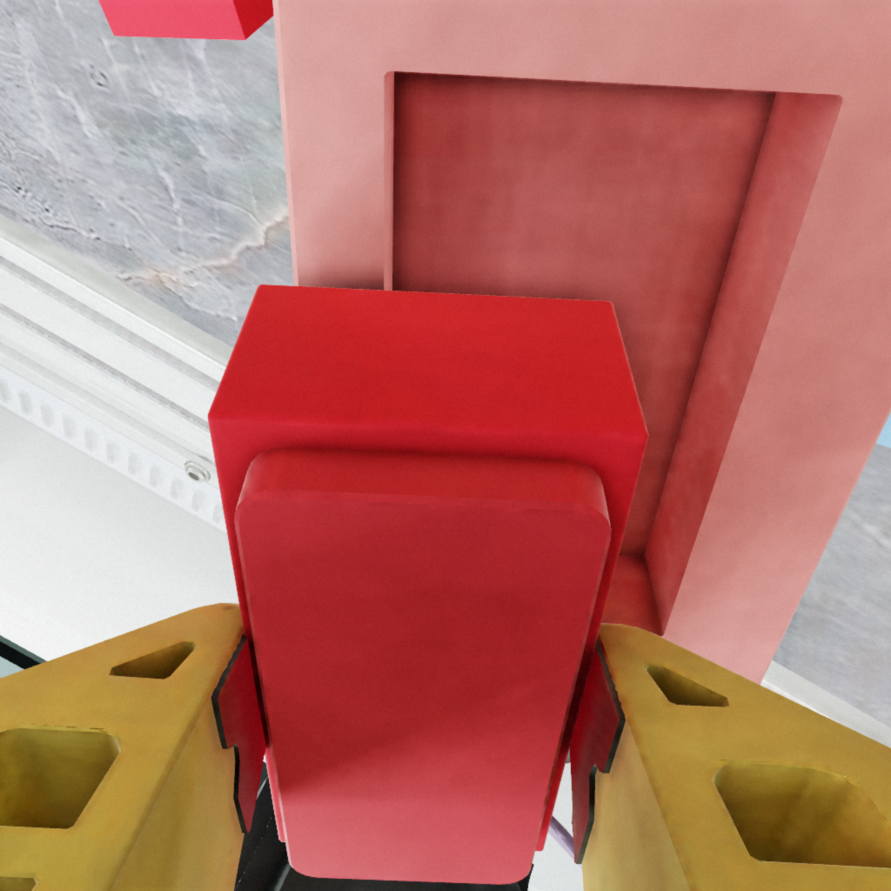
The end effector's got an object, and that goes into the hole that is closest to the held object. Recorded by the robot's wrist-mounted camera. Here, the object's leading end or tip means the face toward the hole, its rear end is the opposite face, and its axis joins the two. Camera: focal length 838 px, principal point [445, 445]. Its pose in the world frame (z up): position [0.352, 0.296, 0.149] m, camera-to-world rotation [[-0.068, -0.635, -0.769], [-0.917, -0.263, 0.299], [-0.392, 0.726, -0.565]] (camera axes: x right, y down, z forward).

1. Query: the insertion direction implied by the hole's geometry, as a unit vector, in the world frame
[-0.19, 0.39, -0.90]
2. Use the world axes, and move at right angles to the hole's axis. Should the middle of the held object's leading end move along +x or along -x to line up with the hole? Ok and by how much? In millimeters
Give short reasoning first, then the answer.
Move right ≈ 15.1 mm, along [0.00, -0.92, -0.40]
Move to the far side ≈ -12.5 mm, along [-0.98, -0.08, 0.18]
x: 15.1 × 0.0 + -12.5 × -0.98 = 12.2 mm
Answer: 12.2 mm +x
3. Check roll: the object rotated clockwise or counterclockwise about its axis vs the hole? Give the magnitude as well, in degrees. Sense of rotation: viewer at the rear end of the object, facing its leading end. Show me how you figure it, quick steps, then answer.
Across its leading end, its midline runs from [284, 537] to [564, 550]
Matched to the hole, that would run from [284, 537] to [564, 550]
So it's rolled about 0°
Answer: 0°
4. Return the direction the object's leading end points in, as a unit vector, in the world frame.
[-0.19, 0.38, -0.90]
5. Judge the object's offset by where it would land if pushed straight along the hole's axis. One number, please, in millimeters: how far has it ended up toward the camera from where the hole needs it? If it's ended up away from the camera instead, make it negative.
-12.5 mm
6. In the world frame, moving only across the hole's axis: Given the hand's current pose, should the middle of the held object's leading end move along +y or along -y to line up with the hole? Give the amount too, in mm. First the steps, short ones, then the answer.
Move right ≈ 15.1 mm, along [0.00, -0.92, -0.40]
Move to the far side ≈ -12.5 mm, along [-0.98, -0.08, 0.18]
y: 15.1 × -0.92 + -12.5 × -0.08 = -12.9 mm
Answer: 12.9 mm -y
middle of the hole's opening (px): [558, 424]
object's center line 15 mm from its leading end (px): [419, 654]
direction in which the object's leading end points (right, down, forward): [0.02, -0.63, 0.77]
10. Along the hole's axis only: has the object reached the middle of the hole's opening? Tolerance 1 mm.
no
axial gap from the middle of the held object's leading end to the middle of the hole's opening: 4.6 mm
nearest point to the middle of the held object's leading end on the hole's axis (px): [562, 452]
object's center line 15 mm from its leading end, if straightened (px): [420, 654]
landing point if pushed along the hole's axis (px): [426, 515]
